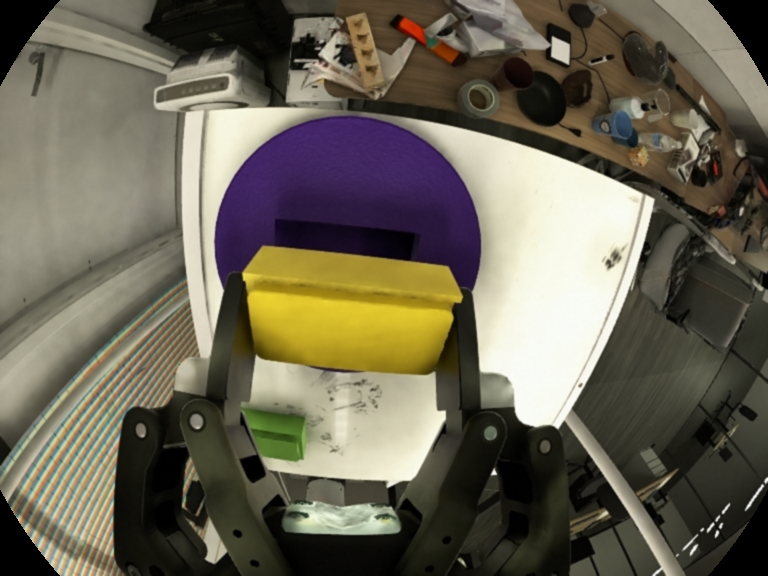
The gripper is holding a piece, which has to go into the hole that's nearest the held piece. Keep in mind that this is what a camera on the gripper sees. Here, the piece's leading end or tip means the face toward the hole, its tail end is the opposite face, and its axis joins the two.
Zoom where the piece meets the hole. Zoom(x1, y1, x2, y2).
zoom(210, 140, 480, 410)
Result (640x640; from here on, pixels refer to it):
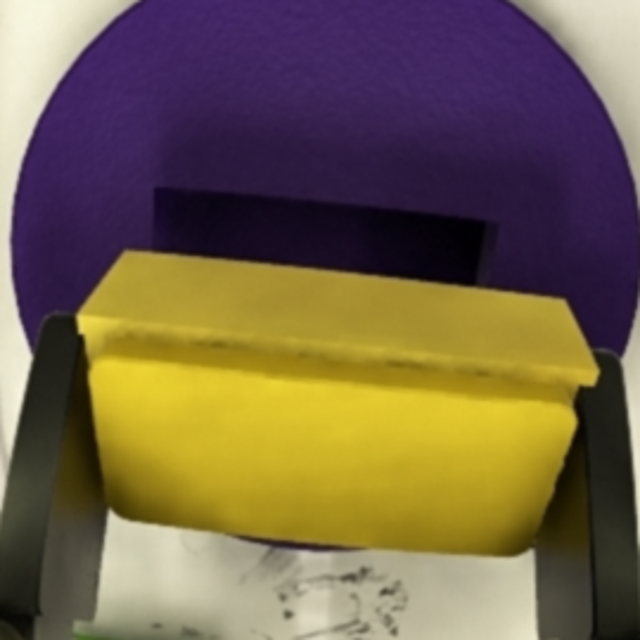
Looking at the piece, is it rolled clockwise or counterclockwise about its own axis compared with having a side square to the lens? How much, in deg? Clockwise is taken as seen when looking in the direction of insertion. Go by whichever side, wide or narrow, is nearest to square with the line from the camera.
1° clockwise
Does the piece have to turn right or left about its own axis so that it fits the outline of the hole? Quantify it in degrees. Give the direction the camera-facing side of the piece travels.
1° left
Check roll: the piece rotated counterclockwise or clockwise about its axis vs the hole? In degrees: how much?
1° clockwise
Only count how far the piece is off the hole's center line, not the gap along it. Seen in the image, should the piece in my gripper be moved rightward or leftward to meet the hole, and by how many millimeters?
Leftward, 5.2 mm
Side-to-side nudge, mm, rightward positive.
-5.2 mm
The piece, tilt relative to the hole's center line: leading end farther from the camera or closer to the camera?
Closer
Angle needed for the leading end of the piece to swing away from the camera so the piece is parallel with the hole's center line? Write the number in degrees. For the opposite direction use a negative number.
8
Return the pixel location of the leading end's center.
[335, 367]
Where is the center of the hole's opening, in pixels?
[317, 288]
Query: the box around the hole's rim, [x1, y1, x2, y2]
[152, 186, 500, 384]
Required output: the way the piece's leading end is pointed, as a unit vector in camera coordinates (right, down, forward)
[-0.04, -0.52, 0.85]
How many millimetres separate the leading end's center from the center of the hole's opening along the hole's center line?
34.9 mm
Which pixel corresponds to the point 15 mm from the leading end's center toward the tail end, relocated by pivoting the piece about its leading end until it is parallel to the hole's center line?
[329, 416]
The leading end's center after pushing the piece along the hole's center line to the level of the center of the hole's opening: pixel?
[343, 292]
